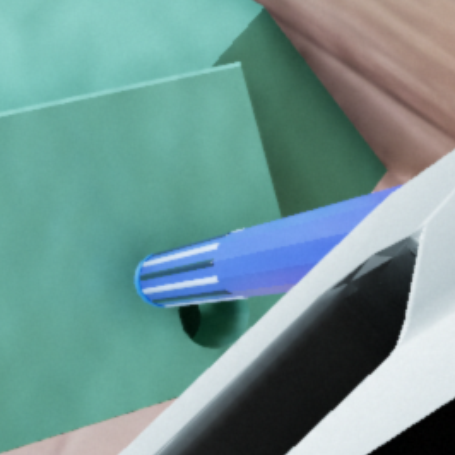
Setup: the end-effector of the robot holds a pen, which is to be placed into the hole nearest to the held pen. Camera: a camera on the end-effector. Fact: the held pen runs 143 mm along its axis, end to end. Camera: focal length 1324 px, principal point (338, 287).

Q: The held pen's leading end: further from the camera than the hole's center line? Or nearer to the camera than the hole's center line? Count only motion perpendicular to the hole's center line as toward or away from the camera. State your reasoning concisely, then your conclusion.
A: Leading end at (158, 280), hole at (214, 311)
Gap along the axis ≈ 2.6 mm
Pushed straight in, it lands at (153, 281)
Its miss has a component of 56.0 px nearer to the camera
Scale that way ≈ 7.64 px/mm
Offset = 56.0 / 7.64 = 7.3 mm
Answer: Nearer

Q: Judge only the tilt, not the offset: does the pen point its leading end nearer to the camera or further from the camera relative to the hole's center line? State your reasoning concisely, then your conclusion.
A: If it were straight, the pen would be seen about 16° from end-on
It's seen about 13° from end-on
Its back end leans 16 - 13 = 3° nearer to the camera, so its leading end points further from the camera
Answer: Further

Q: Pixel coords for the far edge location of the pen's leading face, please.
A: (185, 276)

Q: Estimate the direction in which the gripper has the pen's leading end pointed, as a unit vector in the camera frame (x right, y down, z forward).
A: [-0.36, 0.04, 0.93]
